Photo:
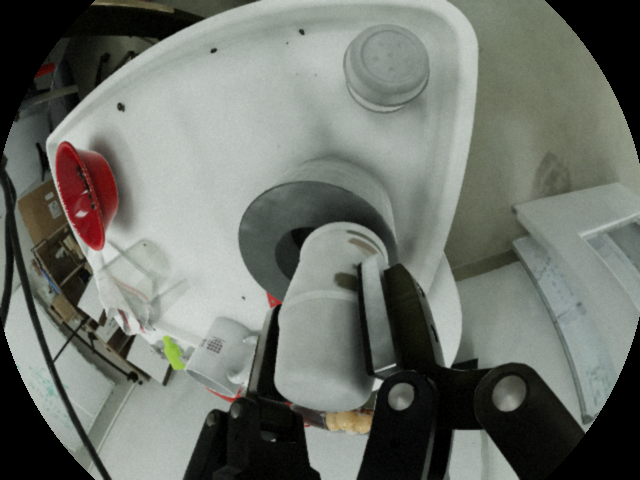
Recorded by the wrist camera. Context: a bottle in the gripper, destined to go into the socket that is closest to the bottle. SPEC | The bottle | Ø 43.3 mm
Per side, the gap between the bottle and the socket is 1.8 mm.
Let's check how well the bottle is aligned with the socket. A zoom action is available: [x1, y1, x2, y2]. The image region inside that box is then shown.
[180, 100, 560, 480]
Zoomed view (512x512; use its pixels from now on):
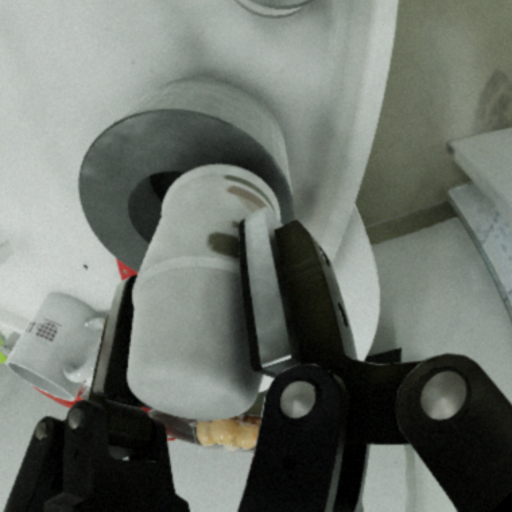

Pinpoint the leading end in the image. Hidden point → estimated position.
(220, 217)

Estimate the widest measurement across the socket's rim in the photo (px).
108 px

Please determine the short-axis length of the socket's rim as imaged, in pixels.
82 px

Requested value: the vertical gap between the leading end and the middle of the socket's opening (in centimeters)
1.22 cm

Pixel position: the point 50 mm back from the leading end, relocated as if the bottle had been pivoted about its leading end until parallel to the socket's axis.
(194, 338)

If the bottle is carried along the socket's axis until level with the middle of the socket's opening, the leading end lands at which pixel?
(224, 198)

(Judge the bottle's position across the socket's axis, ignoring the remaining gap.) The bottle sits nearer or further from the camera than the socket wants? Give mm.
Nearer, 16.9 mm.

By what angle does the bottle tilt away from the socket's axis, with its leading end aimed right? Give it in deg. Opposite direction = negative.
-1

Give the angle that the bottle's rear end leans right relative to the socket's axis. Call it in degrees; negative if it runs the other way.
+1

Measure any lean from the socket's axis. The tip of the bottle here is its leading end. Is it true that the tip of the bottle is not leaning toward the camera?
Yes

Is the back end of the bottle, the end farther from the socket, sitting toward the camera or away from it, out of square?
Toward the camera
